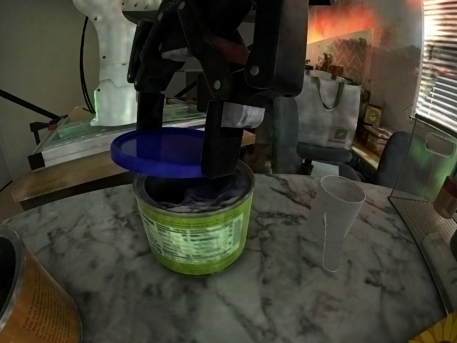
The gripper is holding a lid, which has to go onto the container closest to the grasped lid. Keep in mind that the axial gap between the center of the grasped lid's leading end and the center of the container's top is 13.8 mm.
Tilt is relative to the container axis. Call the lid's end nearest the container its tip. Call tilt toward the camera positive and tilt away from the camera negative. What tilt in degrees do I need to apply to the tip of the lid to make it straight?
-5°

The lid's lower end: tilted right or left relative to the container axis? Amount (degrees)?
Left, 6°

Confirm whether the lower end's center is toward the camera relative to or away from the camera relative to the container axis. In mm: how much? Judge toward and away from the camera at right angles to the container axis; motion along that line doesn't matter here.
Away, 8.3 mm
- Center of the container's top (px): [193, 173]
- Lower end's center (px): [174, 151]
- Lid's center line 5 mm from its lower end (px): [175, 144]
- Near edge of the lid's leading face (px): [173, 179]
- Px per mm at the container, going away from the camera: 0.7
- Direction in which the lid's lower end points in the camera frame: [-0.14, 0.91, 0.39]
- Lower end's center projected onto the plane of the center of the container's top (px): [176, 169]
